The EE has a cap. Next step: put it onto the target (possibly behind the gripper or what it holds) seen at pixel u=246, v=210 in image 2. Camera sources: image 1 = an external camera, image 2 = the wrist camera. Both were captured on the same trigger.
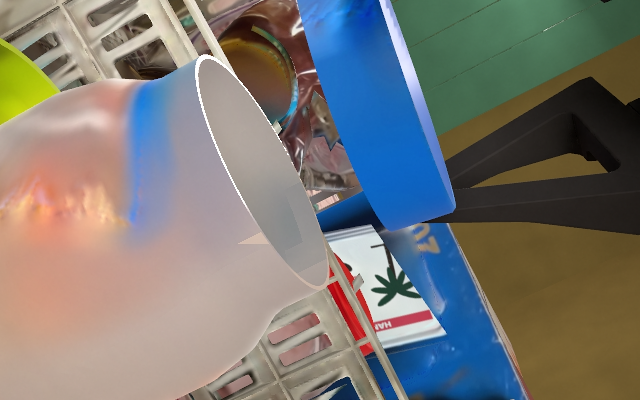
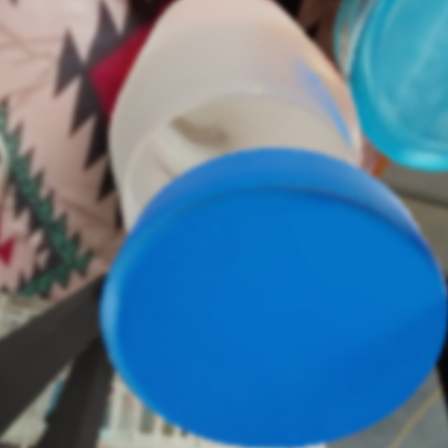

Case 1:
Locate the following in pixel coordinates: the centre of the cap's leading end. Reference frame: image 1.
(348, 96)

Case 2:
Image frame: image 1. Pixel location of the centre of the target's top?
(267, 171)

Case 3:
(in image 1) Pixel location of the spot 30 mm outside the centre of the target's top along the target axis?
(363, 121)

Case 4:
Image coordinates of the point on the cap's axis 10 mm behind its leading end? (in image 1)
(382, 84)

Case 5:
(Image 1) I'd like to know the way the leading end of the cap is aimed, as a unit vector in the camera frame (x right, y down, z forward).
[-0.93, 0.31, 0.21]

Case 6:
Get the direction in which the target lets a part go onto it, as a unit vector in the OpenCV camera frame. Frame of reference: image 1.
[-0.88, 0.44, 0.19]

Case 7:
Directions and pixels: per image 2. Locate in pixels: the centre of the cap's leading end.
(275, 291)

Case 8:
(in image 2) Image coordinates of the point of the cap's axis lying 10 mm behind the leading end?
(275, 316)

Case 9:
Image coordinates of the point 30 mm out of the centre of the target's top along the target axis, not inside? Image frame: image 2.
(254, 273)

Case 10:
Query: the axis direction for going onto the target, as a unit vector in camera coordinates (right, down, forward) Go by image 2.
[-0.13, -0.54, 0.83]

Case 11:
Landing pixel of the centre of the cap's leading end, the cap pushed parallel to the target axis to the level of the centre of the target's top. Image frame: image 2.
(264, 229)

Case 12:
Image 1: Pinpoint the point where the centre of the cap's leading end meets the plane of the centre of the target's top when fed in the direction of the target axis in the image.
(257, 144)

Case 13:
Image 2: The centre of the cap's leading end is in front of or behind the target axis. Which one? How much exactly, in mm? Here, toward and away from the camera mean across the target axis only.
behind, 8 mm

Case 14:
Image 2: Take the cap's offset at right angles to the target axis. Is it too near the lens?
No

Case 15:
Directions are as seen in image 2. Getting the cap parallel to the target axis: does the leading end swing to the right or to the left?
left

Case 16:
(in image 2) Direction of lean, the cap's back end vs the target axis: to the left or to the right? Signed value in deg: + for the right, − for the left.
-6

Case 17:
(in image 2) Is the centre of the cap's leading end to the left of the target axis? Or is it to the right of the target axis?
right

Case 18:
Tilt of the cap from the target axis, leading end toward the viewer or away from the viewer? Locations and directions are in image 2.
away
